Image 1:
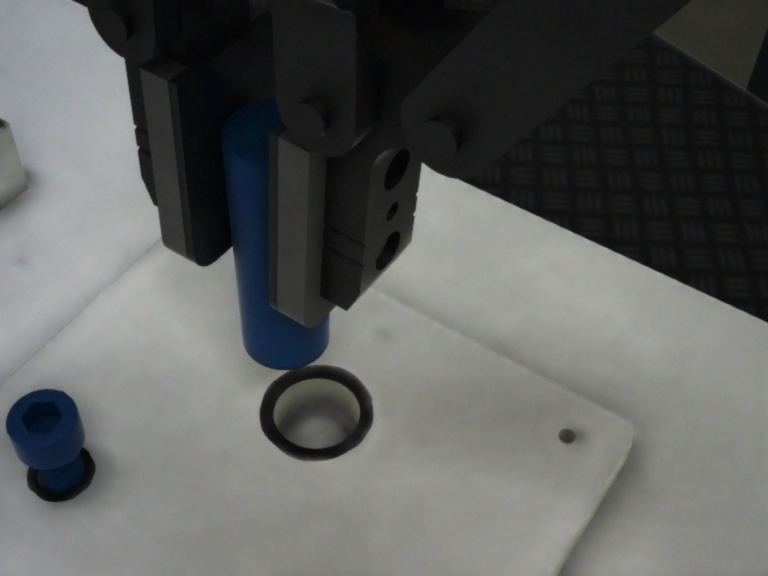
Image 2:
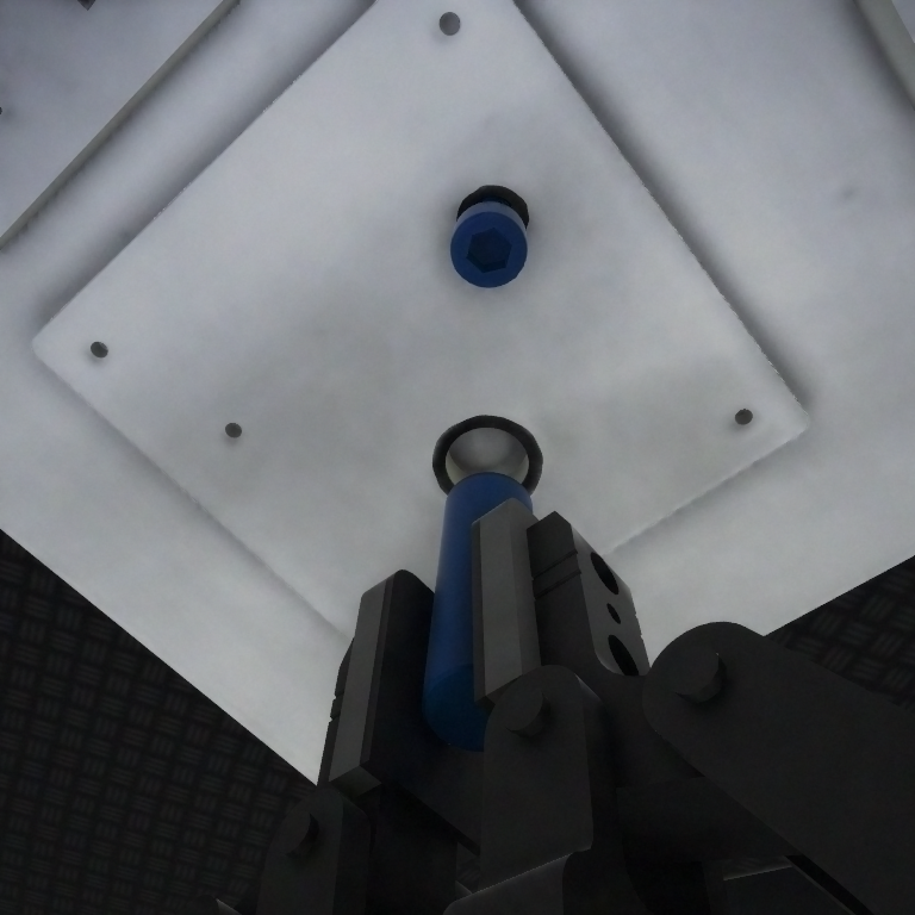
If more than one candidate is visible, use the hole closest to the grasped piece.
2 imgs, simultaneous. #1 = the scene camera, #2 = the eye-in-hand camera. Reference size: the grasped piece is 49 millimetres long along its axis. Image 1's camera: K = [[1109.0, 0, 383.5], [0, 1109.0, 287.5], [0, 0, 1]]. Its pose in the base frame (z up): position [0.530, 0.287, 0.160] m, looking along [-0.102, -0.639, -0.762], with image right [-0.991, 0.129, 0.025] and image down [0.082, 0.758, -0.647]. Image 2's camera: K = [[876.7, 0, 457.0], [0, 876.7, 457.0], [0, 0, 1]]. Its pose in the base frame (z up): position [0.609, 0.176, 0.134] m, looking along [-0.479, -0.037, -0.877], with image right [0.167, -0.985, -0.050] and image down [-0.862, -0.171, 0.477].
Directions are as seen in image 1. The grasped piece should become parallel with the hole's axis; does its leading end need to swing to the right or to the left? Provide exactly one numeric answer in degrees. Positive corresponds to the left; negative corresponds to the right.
0
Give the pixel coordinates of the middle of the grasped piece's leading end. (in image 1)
(286, 336)
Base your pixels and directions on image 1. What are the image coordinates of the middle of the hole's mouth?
(316, 411)
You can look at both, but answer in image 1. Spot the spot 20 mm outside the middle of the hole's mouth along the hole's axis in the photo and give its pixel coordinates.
(314, 350)
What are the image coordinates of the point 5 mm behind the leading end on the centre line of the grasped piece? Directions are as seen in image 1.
(285, 319)
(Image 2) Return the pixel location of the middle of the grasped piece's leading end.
(488, 508)
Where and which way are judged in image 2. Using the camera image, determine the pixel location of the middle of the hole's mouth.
(487, 464)
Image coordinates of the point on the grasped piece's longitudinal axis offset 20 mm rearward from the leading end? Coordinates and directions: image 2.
(486, 576)
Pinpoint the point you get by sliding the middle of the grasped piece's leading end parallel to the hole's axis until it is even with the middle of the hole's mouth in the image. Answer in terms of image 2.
(491, 443)
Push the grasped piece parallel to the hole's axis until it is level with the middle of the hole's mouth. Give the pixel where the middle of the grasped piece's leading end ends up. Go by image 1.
(291, 414)
